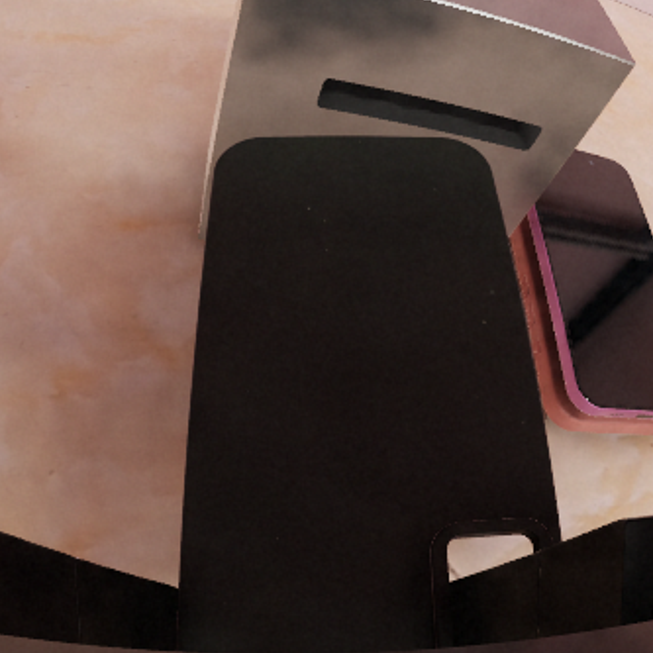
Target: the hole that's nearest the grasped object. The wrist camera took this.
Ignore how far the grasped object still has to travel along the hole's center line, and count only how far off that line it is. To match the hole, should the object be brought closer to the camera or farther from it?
Farther

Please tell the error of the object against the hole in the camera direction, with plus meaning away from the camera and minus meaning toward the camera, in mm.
-16.4 mm

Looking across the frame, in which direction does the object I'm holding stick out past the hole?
To the left.

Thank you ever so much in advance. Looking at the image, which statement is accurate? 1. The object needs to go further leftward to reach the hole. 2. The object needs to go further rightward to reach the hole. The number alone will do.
2

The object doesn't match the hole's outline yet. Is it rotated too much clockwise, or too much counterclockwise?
It's rotated too much counterclockwise.

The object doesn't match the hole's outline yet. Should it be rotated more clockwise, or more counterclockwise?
It should be rotated more clockwise.
